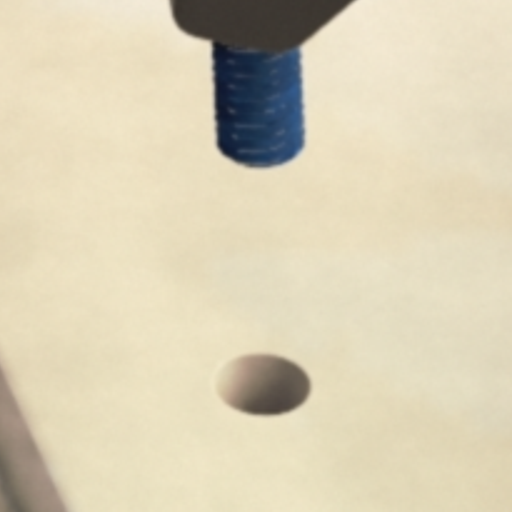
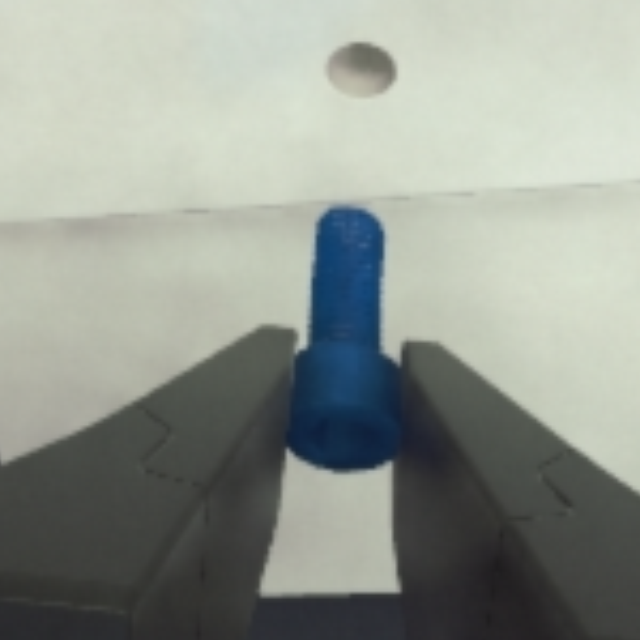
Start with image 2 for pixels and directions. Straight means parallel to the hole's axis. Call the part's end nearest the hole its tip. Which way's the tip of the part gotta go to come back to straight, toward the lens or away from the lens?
Away
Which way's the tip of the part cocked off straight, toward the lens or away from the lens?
Toward
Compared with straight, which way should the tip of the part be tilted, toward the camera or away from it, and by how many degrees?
Away from the camera, 6°
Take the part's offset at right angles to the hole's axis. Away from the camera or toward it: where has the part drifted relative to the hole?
Away from it
